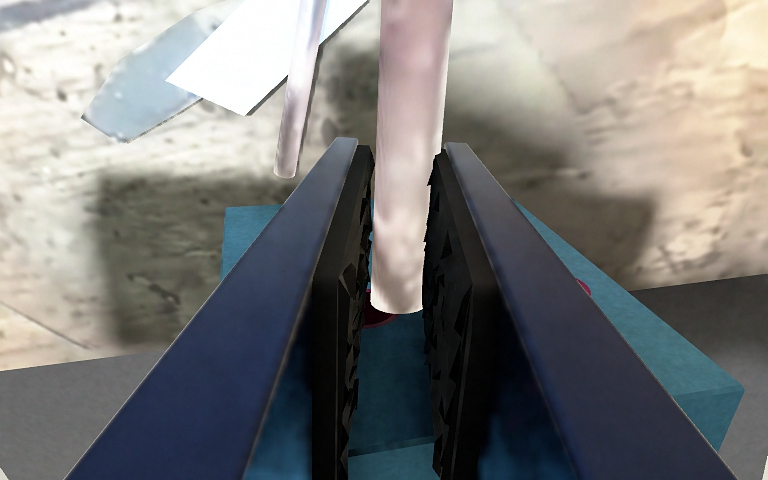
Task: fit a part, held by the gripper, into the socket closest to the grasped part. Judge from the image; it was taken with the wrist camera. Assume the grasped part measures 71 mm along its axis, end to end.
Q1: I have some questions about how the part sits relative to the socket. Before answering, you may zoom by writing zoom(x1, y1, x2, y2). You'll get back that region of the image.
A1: zoom(210, 70, 530, 390)
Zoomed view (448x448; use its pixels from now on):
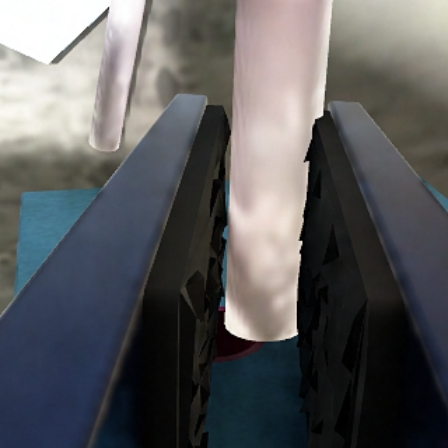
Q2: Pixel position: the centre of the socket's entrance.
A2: (215, 333)
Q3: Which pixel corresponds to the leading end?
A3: (265, 323)
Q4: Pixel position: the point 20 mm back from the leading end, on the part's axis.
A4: (274, 171)
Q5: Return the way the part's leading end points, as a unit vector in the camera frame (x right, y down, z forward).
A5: [-0.04, 0.93, 0.37]
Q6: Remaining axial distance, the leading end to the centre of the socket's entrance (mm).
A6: 2.4 mm
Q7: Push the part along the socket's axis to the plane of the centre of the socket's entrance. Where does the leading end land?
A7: (264, 339)
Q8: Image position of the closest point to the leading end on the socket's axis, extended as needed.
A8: (215, 317)
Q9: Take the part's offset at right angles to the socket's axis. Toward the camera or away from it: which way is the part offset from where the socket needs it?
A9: Toward
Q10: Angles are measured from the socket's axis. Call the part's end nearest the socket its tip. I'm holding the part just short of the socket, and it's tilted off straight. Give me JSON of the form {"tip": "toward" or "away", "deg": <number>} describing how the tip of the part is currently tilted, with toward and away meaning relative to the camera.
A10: {"tip": "toward", "deg": 4}
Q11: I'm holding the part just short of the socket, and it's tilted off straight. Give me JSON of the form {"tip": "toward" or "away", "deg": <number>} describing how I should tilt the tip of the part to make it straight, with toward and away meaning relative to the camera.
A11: {"tip": "away", "deg": 4}
